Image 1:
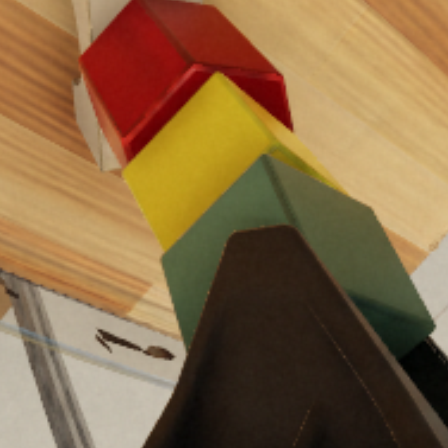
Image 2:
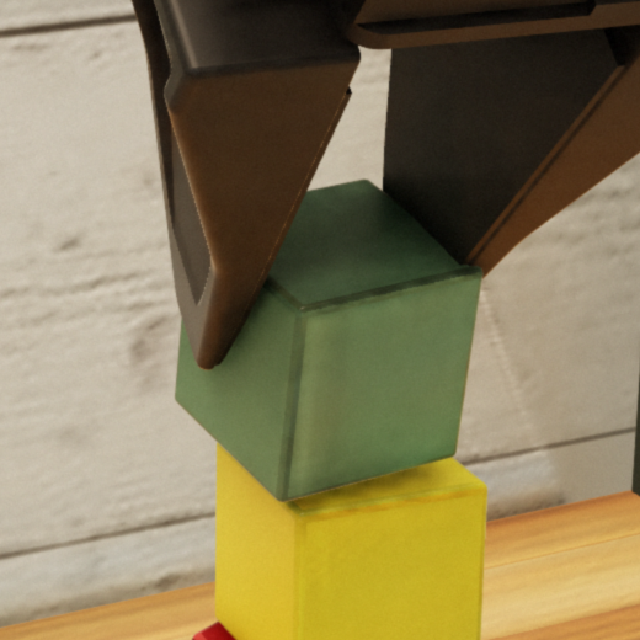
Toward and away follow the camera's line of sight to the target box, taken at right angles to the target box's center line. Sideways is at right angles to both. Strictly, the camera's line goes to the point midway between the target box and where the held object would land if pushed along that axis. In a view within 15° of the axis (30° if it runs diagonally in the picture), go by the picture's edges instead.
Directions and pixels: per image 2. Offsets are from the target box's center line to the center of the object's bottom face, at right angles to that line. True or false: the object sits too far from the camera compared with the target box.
False
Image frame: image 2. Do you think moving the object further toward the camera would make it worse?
Yes
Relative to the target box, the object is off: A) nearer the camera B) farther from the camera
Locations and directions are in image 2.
A
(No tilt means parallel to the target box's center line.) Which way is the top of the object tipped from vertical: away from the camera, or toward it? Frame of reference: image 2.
toward
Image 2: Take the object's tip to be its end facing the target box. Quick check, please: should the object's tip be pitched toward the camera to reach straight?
Yes
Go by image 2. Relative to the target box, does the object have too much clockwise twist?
No.
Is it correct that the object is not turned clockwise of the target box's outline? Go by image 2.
Yes
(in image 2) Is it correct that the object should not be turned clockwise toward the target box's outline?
No
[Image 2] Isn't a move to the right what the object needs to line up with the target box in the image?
Yes
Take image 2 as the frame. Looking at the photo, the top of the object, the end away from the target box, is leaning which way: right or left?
right
